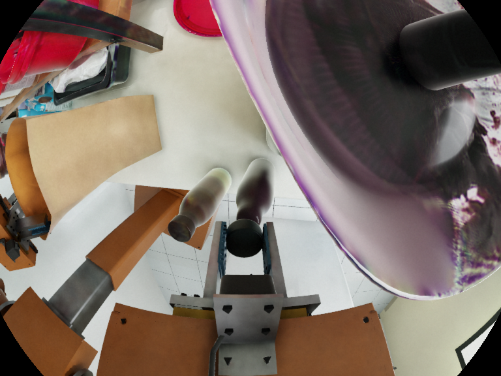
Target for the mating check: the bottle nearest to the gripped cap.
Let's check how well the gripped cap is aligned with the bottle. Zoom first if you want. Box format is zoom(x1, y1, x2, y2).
zoom(210, 170, 310, 270)
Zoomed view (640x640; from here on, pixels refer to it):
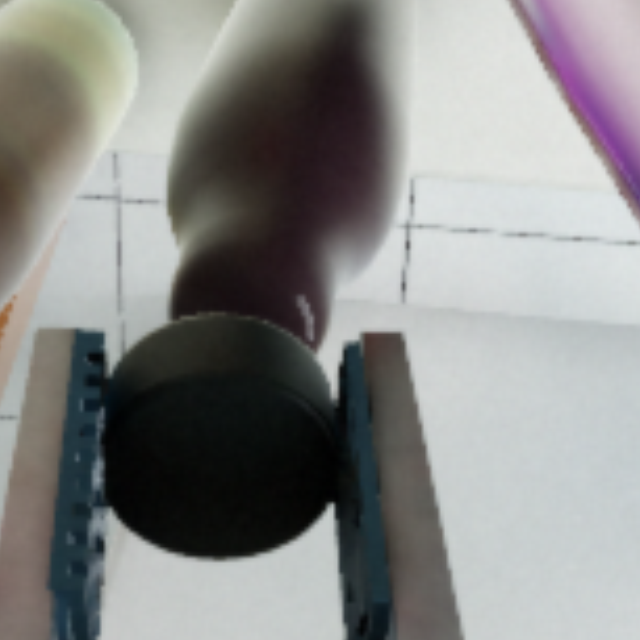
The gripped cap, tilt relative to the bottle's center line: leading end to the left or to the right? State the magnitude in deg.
left, 9°
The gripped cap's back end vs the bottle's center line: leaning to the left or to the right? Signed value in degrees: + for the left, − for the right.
-9
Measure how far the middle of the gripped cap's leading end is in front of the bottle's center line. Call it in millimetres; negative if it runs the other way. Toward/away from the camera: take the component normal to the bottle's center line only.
+6.5
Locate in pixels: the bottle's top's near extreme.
[257, 282]
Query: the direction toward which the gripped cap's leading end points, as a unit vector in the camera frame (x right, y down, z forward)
[-0.04, -0.38, 0.92]
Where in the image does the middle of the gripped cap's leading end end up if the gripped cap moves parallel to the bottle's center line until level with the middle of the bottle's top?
[247, 303]
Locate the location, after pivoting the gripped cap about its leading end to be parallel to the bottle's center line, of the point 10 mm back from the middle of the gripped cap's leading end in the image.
[205, 452]
